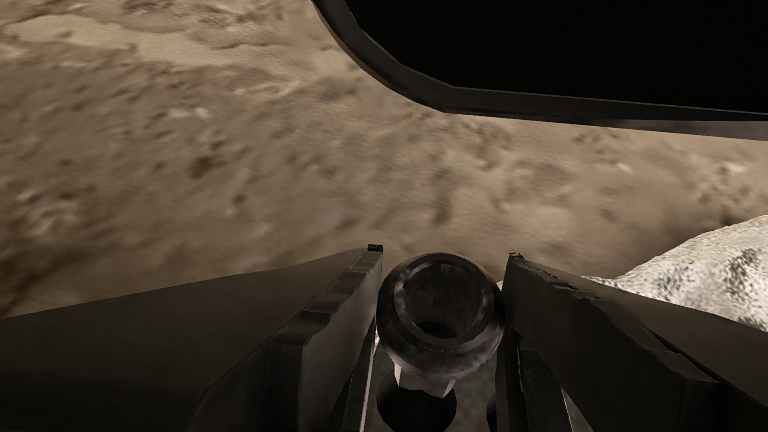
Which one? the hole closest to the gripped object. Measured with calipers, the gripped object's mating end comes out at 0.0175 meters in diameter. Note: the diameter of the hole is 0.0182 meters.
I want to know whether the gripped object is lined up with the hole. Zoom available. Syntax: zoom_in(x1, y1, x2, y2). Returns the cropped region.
zoom_in(280, 172, 540, 432)
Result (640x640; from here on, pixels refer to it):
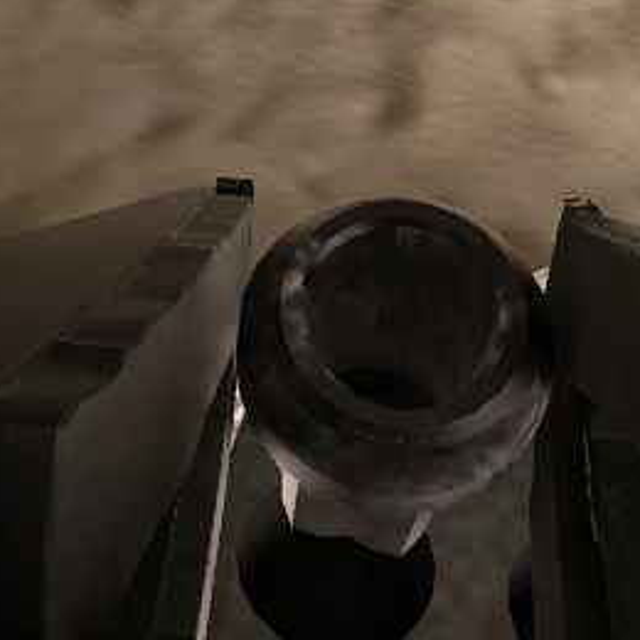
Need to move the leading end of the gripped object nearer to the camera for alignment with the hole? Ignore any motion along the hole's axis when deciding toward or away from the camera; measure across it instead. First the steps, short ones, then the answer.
Lower end at [366, 452], hole at [335, 561]
Gap along the axis ≈ 22.4 mm
Pushed straight in, it lands at [331, 587]
Its miss has a component of 26.5 px nearer to the camera
Scale that way ≈ 9.88 px/mm
Offset = 26.5 / 9.88 = 2.7 mm
So: no
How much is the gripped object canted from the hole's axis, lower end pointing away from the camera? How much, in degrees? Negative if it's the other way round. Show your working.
If it were straight, the gripped object would be seen about 34° from end-on
It's seen about 19° from end-on
Its upper end leans 34 - 19 = 15° nearer to the camera, so its lower end points further from the camera
So: 15
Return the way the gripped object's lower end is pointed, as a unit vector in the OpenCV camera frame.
[-0.02, 0.53, 0.85]
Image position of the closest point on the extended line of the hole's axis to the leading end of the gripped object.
[370, 425]
